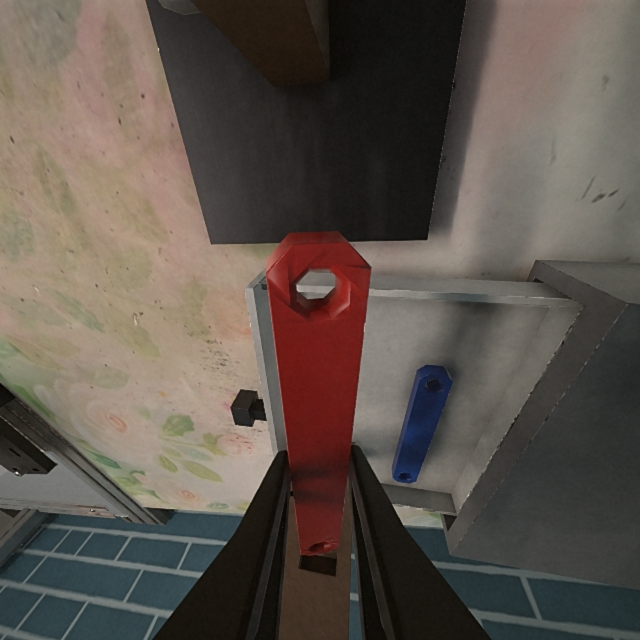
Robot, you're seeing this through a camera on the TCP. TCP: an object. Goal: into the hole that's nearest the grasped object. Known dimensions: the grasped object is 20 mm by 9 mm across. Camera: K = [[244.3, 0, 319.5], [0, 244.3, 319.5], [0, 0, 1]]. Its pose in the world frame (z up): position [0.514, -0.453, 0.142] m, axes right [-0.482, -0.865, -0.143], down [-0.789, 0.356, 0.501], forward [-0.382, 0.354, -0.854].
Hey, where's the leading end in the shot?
(318,542)
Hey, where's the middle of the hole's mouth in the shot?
(318,560)
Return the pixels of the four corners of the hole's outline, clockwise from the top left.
(302,544), (337,552), (335,576), (298,568)
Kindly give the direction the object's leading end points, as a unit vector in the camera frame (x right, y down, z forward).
[0.00, 0.85, 0.53]
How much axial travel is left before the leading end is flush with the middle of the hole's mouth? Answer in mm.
26.2 mm
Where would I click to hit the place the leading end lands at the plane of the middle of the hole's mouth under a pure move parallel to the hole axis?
(319,560)
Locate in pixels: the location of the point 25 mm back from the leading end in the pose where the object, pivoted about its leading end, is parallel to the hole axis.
(318,521)
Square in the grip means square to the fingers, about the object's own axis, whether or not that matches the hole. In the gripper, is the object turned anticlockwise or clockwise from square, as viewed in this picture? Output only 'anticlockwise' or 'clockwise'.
anticlockwise
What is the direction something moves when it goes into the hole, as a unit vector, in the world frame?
[-0.88, 0.48, 0.00]
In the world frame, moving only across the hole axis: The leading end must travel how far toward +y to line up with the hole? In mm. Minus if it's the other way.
0.5
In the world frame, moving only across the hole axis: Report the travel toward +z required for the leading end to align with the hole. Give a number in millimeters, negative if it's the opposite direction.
-0.2
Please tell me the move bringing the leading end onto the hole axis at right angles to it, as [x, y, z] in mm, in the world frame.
[0.3, 0.5, -0.2]
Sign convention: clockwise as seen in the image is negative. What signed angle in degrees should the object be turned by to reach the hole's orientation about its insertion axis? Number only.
-18
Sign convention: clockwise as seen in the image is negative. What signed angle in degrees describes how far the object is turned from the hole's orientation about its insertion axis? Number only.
18
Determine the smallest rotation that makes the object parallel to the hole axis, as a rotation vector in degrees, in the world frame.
[1, 1, 1]
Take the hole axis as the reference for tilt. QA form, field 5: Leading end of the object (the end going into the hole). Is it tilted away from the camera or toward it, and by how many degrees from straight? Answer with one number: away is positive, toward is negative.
2°
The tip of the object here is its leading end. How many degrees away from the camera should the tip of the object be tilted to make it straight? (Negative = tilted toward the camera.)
-2°
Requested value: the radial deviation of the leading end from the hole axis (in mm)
0.6
